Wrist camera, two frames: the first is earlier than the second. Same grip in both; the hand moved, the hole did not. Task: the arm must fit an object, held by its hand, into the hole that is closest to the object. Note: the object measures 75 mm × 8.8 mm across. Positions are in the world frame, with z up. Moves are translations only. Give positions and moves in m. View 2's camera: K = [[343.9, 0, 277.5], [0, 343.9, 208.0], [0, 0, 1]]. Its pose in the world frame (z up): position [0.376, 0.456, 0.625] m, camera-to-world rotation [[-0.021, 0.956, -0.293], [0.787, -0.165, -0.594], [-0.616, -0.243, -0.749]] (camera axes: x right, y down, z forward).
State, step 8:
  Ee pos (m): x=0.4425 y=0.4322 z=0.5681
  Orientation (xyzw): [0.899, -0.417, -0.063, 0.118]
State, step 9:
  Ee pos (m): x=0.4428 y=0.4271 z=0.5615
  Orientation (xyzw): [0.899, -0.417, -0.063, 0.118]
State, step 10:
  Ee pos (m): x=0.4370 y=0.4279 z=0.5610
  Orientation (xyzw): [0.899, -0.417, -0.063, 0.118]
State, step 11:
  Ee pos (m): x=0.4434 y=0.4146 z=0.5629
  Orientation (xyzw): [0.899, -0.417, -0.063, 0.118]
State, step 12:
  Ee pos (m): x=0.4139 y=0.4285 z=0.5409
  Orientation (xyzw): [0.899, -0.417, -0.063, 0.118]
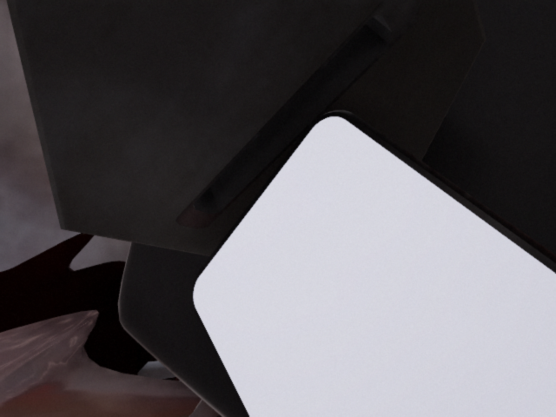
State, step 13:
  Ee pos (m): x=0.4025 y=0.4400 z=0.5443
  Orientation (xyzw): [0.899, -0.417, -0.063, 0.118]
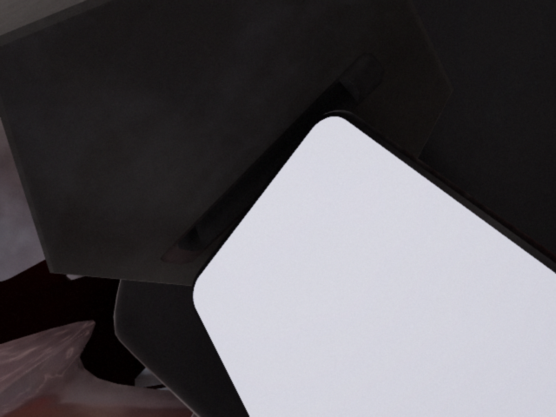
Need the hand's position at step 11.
x=0.4434 y=0.4146 z=0.5629
